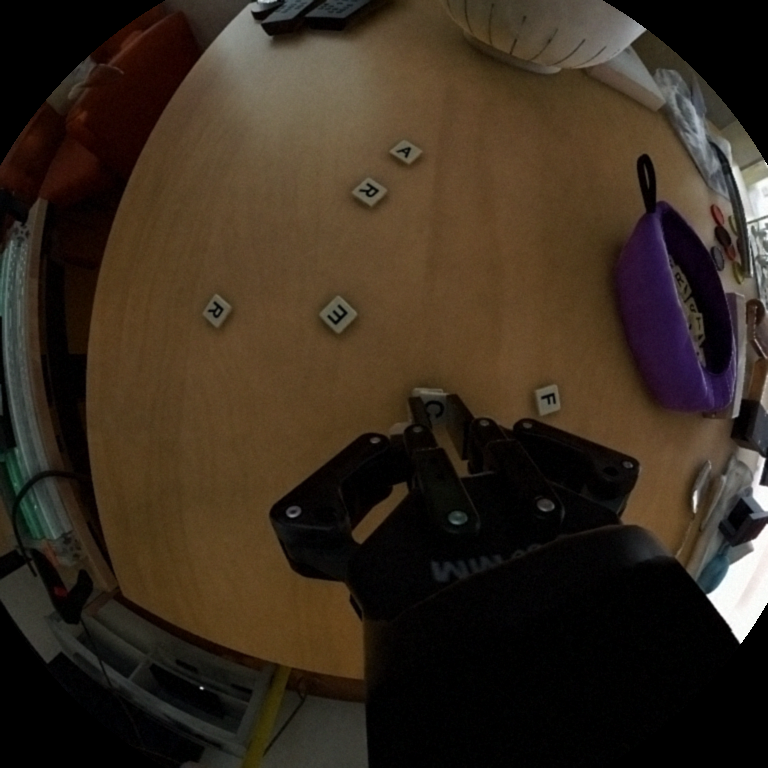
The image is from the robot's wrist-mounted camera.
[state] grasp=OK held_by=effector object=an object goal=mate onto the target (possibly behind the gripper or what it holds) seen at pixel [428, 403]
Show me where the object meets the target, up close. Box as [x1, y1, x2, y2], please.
[360, 350, 460, 450]
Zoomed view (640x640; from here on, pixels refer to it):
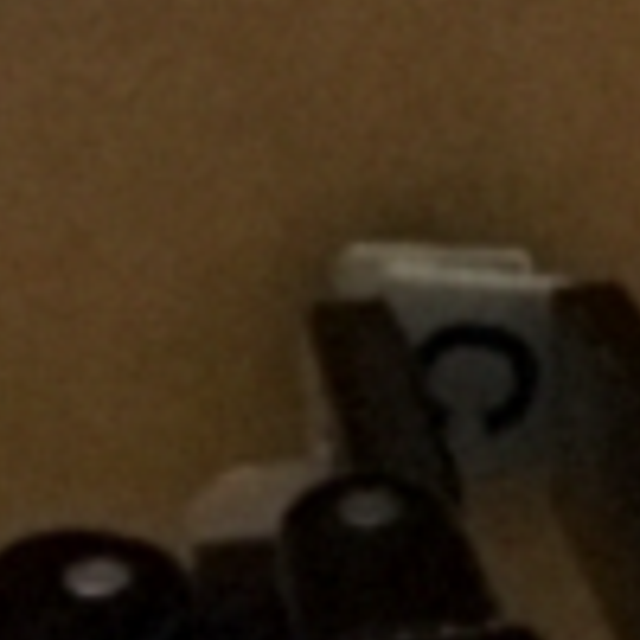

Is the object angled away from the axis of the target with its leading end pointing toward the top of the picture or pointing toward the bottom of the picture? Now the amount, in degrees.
Unclear from this view: probably between 18° up and 18° down. A closer look or another angle would help.

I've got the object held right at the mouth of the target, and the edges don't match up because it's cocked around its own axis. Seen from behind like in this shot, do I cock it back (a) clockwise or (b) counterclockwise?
b

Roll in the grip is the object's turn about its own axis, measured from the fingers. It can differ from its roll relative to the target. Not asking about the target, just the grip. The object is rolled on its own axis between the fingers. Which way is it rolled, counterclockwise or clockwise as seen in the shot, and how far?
Clockwise, 11°

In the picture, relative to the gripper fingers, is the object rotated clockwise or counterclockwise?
It's rotated clockwise.

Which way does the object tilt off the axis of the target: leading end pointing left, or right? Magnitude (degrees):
Unclear from this view: probably between 24° left and 12° right. I'd look again from closer, or from another side.

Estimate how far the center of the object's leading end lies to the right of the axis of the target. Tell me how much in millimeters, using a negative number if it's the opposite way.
0.2

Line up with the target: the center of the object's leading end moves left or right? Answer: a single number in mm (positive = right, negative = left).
-0.2

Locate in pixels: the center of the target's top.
x=435, y=344

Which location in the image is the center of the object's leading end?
x=463, y=368

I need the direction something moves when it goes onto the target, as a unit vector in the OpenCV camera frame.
[0.02, -0.06, 1.00]

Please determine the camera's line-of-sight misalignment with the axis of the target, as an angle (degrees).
10

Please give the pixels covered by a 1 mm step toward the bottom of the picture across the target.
10.1

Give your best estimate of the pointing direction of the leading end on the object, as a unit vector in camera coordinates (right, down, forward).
[-0.04, -0.25, 0.97]

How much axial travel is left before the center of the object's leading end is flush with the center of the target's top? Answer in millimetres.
Can't tell exactly when looking along the axis: roughly 2 to 22 mm. A side view would help.

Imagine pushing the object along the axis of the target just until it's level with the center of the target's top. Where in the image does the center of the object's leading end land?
x=438, y=343

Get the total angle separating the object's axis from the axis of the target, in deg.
11
